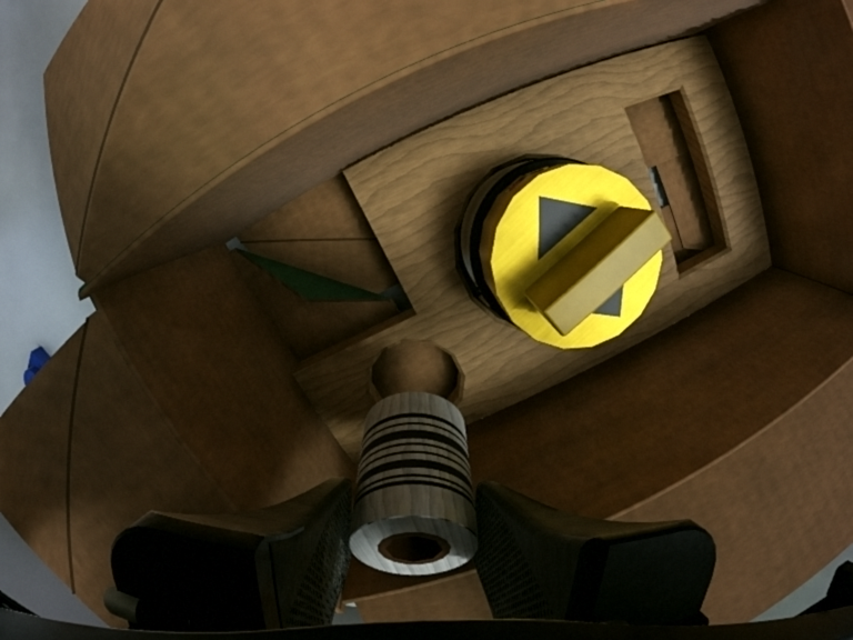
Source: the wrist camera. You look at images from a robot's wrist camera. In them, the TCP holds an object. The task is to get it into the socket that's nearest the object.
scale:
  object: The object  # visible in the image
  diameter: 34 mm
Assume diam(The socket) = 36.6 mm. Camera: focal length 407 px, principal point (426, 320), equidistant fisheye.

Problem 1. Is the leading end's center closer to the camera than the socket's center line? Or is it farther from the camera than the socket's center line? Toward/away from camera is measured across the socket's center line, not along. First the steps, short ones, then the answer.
Leading end at (414, 429), socket at (414, 385)
Gap along the axis ≈ 28.3 mm
Pushed straight in, it lands at (414, 390)
Its miss has a component of 4.8 px farther from the camera
Scale that way ≈ 2.2 px/mm
Offset = 4.8 / 2.2 = 2.2 mm
Final answer: Farther
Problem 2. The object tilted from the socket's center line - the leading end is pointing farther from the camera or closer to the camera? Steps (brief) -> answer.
If it were straight, the object would be seen about 34° from end-on
It's seen about 45° from end-on
Its tail end leans 45 - 34 = 11° farther from the camera, so its leading end points closer to the camera
Final answer: Closer
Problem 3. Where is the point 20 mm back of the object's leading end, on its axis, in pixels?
(414, 475)
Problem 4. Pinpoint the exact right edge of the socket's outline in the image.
(463, 385)
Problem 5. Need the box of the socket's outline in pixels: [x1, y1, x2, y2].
[366, 340, 462, 425]
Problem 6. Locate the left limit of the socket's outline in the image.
(365, 384)
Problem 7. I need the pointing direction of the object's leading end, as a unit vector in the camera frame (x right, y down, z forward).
[-0.02, -0.50, 0.87]
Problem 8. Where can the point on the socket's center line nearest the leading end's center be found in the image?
(414, 423)
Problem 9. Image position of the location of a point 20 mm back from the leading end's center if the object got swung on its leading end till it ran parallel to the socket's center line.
(414, 465)
